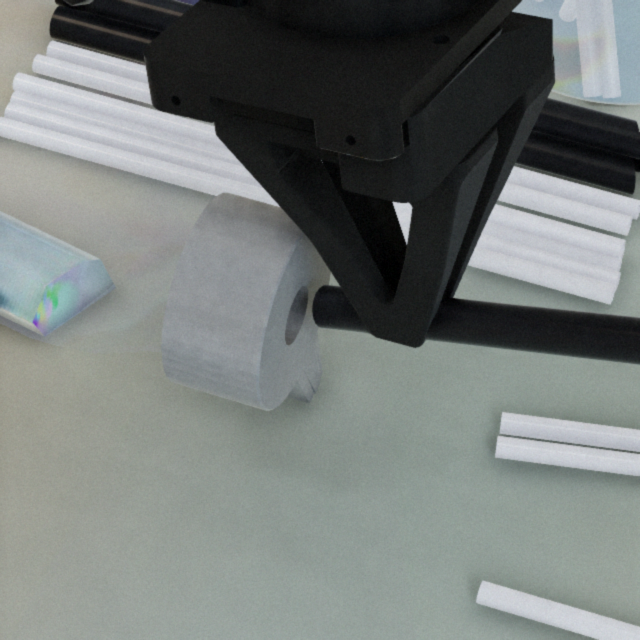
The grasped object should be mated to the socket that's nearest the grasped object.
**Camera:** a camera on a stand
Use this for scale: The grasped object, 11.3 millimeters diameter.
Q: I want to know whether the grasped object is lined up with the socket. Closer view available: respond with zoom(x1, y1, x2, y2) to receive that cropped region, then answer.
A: zoom(220, 170, 480, 430)
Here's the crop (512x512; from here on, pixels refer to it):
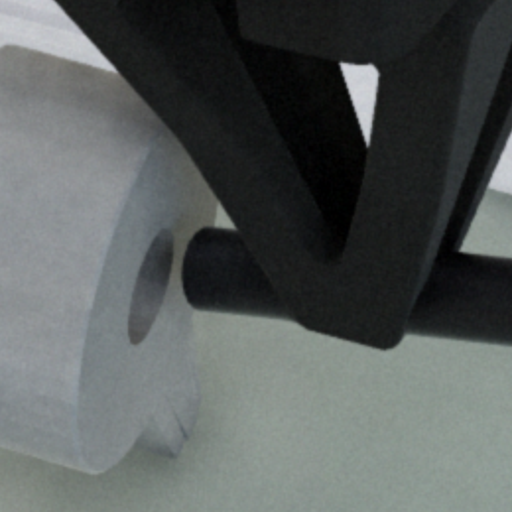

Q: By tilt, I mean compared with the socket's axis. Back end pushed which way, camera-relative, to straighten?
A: Away from the camera.

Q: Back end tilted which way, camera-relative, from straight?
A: Toward the camera.

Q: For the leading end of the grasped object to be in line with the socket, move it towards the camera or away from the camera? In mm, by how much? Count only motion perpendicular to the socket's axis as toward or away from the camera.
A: 1.3 mm away

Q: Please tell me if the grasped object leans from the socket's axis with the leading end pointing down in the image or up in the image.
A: Down

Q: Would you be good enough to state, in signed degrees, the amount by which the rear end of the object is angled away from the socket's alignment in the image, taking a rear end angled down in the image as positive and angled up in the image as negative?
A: -8.2°
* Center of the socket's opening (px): [151, 286]
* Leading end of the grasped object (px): [205, 269]
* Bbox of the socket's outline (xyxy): [128, 227, 173, 345]
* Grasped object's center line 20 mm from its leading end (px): [333, 283]
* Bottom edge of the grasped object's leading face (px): [198, 311]
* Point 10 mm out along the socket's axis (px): [221, 307]
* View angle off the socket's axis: 75.0°
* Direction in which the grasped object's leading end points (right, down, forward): [-0.83, -0.09, 0.55]
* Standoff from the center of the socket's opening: 6.9 mm
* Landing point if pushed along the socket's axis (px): [157, 255]
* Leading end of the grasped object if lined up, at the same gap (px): [199, 300]
